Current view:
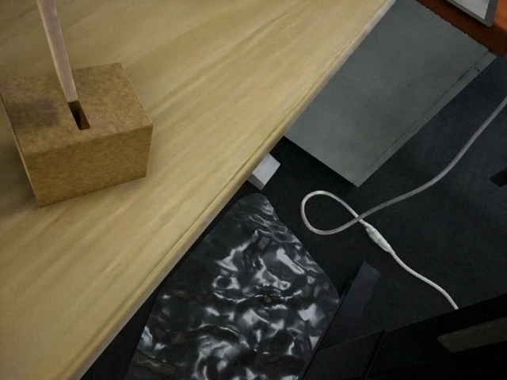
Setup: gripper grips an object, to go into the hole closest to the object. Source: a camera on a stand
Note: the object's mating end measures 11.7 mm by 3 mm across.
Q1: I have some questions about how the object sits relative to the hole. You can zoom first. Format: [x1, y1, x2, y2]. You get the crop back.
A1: [0, 0, 180, 180]
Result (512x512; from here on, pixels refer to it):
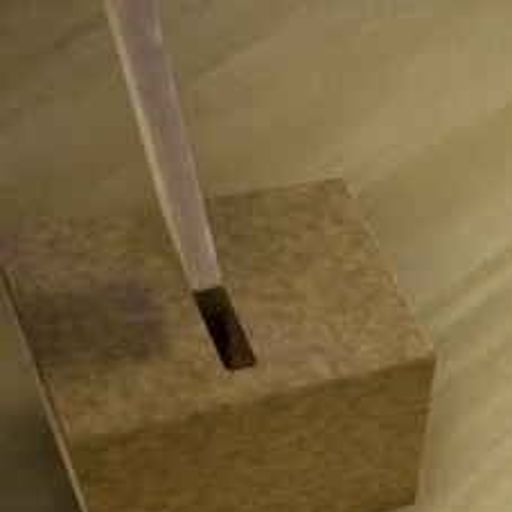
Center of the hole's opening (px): (224, 327)
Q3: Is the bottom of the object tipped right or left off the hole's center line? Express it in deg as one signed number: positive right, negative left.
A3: 5
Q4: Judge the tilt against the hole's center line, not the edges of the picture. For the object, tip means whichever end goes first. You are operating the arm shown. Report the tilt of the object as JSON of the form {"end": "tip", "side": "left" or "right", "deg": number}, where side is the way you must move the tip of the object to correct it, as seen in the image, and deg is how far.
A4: {"end": "tip", "side": "left", "deg": 5}
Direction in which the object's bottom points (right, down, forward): [-0.22, 0.45, 0.86]
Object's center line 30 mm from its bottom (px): (135, 32)
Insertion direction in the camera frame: [-0.30, 0.48, 0.83]
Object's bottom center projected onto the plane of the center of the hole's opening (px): (201, 311)
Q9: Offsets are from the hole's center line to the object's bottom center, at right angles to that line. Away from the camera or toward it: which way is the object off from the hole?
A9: away
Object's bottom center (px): (195, 259)
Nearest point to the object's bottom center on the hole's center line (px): (219, 276)
